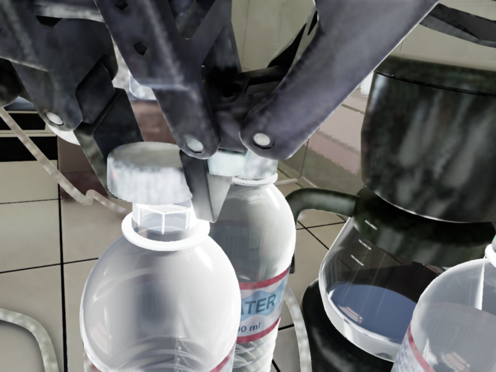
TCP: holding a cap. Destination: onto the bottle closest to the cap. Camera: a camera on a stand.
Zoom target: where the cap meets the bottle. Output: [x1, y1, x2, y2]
[40, 60, 240, 260]
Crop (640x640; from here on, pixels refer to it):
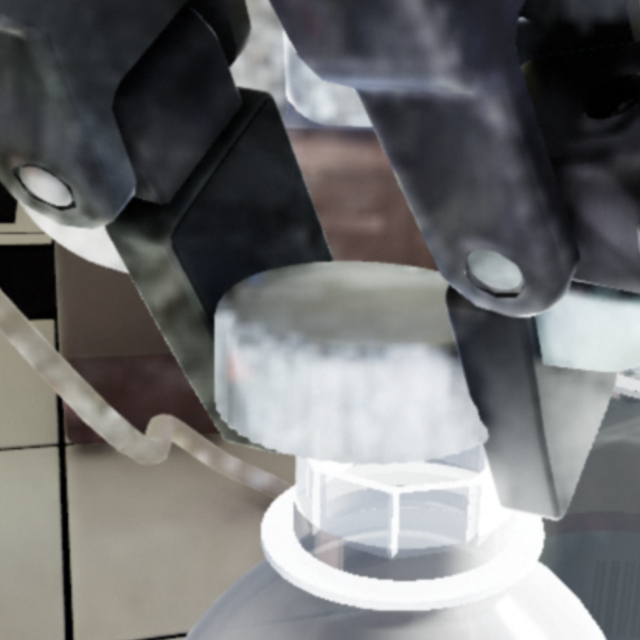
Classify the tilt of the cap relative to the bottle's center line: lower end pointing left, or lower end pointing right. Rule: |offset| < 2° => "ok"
ok
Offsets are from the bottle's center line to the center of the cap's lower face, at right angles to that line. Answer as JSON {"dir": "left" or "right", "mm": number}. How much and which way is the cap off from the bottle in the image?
{"dir": "left", "mm": 4.6}
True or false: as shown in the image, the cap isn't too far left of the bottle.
False
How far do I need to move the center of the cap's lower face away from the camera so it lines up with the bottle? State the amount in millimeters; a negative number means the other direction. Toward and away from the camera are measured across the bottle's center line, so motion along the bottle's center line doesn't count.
5.4
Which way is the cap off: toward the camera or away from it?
Toward the camera, 5.4 mm.
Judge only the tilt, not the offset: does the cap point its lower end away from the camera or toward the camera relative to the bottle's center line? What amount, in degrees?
1° toward
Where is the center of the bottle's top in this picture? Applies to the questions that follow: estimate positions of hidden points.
(409, 441)
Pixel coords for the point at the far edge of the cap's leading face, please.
(371, 351)
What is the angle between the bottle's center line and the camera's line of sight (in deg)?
64
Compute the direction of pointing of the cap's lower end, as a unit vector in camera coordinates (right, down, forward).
[-0.13, 0.92, 0.38]
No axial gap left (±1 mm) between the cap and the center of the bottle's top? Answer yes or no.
No
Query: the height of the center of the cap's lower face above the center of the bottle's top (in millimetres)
7.1
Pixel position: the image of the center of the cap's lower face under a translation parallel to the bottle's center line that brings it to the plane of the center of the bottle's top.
(365, 462)
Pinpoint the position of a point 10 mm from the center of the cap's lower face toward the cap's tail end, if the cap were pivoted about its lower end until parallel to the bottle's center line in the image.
(369, 314)
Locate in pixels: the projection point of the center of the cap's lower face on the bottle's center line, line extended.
(411, 383)
